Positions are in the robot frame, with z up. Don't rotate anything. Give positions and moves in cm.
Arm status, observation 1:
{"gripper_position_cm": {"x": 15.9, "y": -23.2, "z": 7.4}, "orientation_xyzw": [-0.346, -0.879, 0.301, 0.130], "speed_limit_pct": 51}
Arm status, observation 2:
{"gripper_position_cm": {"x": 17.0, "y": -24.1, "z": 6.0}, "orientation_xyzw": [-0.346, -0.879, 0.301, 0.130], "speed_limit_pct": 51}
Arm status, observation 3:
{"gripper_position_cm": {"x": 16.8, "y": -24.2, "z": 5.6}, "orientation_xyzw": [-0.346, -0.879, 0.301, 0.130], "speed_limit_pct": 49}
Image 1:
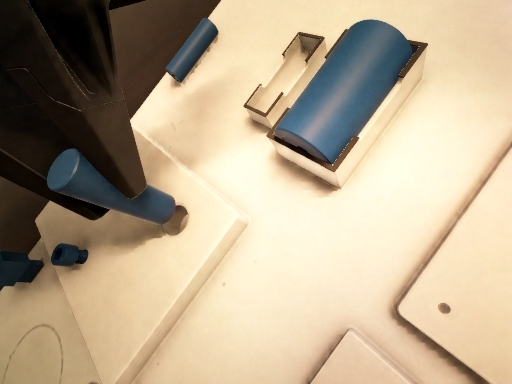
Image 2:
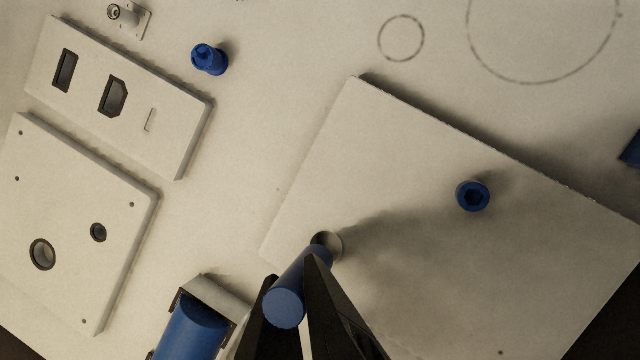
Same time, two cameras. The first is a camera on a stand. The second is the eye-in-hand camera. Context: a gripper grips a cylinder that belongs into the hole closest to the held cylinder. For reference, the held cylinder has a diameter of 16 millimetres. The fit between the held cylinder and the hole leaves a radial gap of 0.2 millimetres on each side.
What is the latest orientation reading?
[-0.346, -0.879, 0.301, 0.130]

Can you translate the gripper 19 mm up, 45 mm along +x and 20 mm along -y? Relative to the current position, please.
{"x": 4.5, "y": -2.0, "z": 1.9}
